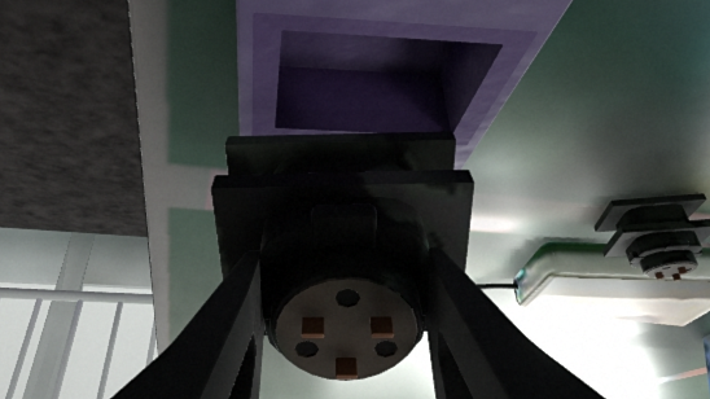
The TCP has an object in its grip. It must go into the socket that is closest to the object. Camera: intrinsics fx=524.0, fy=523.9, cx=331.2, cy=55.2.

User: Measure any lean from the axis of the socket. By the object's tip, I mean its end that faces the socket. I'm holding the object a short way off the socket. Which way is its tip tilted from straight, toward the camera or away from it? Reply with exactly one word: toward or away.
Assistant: away

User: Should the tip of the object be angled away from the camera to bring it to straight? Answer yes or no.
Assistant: no

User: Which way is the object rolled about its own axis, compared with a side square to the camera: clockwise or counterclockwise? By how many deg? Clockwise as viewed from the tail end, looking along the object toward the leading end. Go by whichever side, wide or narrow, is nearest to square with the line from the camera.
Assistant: Clockwise, 1 degree

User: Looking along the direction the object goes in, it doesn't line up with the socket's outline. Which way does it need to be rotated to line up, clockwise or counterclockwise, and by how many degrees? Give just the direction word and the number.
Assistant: clockwise 8

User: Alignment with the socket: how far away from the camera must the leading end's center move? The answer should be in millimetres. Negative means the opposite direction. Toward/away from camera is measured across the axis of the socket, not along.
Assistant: -6.6

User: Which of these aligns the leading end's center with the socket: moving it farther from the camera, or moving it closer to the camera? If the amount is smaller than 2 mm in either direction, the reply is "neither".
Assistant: Closer
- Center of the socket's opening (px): (378, 90)
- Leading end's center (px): (341, 205)
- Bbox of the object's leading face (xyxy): [227, 130, 453, 271]
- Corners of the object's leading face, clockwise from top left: (227, 135), (453, 130), (442, 266), (242, 271)
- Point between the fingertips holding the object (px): (344, 272)
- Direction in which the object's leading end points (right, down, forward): [-0.01, -0.39, 0.92]
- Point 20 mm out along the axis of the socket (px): (384, 156)

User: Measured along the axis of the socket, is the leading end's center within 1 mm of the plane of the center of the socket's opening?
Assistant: No
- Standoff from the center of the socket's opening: 29.0 mm
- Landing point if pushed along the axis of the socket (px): (337, 106)
